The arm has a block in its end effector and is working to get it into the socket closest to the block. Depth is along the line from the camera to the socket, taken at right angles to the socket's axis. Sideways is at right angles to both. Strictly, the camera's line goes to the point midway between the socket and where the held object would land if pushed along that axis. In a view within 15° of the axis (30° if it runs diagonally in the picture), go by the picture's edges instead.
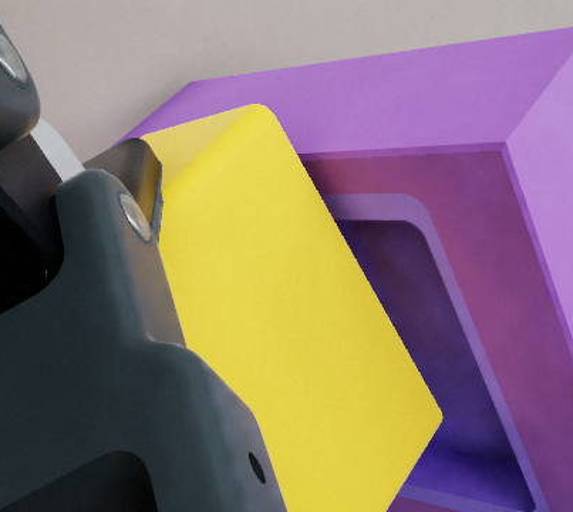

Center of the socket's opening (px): (402, 371)
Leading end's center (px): (294, 281)
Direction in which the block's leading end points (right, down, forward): [0.51, -0.60, 0.61]
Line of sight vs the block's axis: 54 degrees
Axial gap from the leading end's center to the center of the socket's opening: 2.8 mm
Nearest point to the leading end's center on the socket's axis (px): (394, 383)
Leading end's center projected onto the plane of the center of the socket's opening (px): (303, 270)
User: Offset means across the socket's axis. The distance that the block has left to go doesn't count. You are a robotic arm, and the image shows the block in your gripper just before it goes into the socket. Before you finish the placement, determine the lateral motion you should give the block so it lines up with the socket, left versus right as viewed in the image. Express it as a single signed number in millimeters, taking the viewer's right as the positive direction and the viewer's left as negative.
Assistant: +23.2 mm
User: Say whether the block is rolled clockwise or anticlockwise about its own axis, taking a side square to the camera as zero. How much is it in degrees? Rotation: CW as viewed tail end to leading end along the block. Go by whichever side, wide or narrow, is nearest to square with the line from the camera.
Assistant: 30 degrees clockwise
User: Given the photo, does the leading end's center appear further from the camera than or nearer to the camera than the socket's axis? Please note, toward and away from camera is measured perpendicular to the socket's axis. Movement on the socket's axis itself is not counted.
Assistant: Nearer
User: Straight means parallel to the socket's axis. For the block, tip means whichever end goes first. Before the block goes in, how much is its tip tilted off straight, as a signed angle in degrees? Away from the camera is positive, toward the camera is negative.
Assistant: +2°
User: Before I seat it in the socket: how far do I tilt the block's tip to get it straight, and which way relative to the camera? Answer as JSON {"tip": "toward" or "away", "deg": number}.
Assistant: {"tip": "toward", "deg": 2}
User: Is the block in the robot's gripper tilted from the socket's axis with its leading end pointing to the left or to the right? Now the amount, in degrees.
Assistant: 1 degree left
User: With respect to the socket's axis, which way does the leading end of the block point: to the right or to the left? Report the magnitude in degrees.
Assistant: 1 degree left
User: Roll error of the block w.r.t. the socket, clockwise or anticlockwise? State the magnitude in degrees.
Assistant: 6 degrees anticlockwise
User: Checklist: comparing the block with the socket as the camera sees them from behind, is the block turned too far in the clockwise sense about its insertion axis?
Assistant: No
